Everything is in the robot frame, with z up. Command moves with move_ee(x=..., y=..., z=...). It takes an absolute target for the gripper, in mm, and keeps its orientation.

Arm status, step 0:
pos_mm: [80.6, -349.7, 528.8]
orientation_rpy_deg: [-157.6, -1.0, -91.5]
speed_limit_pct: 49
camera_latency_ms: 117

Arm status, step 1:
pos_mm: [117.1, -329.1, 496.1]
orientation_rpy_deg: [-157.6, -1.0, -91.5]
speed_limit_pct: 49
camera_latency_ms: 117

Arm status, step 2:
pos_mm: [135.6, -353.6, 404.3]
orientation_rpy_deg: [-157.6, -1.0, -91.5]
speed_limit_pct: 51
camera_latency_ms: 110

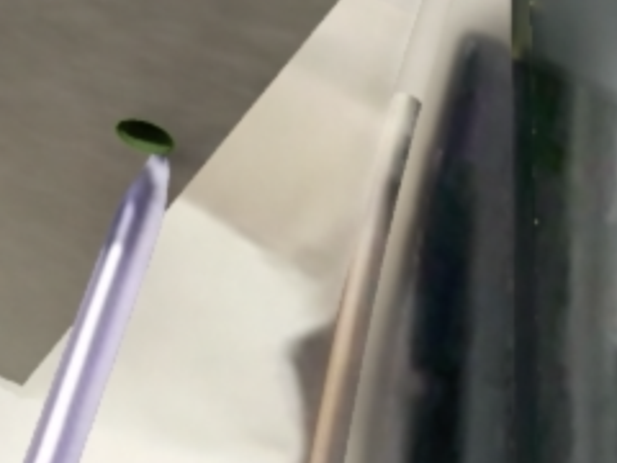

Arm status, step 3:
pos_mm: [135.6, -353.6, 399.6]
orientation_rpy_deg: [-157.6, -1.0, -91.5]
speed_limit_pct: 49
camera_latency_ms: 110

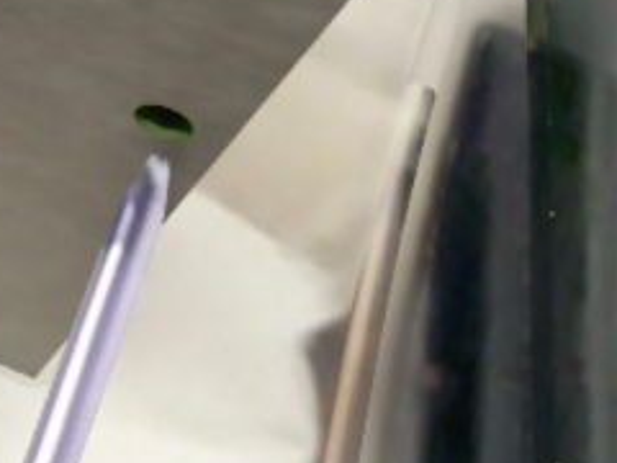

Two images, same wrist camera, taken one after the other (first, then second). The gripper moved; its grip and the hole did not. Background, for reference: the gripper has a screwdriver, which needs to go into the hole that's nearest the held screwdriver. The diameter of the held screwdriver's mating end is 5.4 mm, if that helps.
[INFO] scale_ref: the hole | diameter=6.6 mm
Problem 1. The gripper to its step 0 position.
move_ee(x=80.6, y=-349.7, z=528.8)
